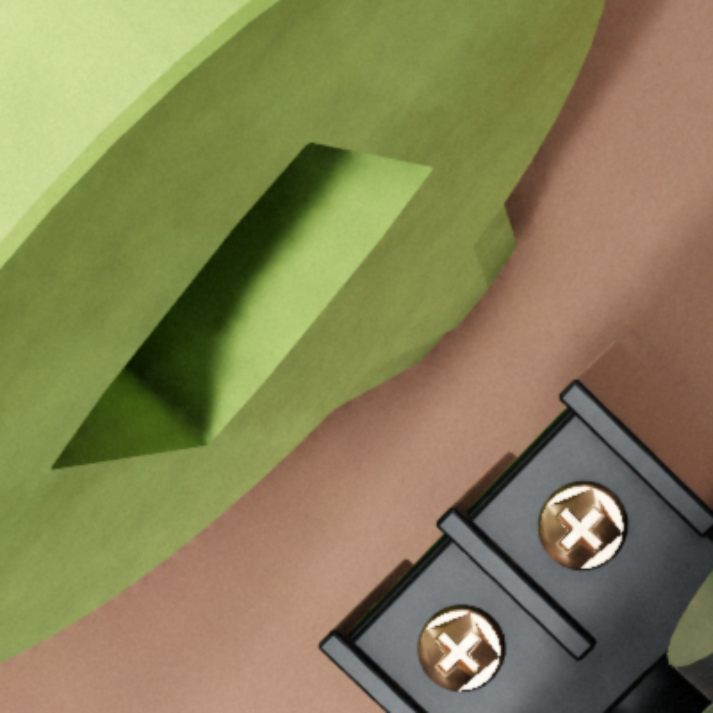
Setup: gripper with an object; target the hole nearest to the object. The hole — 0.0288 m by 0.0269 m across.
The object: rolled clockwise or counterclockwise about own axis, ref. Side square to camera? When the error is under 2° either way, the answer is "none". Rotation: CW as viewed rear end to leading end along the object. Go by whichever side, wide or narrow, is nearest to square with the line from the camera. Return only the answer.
counterclockwise

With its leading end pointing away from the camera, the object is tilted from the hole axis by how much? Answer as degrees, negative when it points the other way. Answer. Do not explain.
-9

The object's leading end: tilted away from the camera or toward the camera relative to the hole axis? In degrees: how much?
toward, 9°

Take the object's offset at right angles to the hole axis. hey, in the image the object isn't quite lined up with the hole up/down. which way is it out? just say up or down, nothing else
up

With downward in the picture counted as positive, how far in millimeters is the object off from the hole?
-2 mm

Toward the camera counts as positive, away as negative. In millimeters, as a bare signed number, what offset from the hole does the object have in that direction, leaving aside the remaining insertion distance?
-5

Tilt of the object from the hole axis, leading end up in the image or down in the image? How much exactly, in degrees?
up, 1°

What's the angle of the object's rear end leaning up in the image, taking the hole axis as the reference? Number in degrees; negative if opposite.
-1
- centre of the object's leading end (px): x=474, y=484
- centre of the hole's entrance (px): x=253, y=309
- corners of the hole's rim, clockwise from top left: x=302, y=140, x=438, y=168, x=213, y=444, x=41, y=471
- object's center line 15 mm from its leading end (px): x=620, y=624
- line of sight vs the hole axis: 73°
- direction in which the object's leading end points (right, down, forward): [-0.72, -0.69, -0.08]
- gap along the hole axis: 20 mm
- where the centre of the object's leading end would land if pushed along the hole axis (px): x=285, y=307
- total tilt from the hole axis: 9°
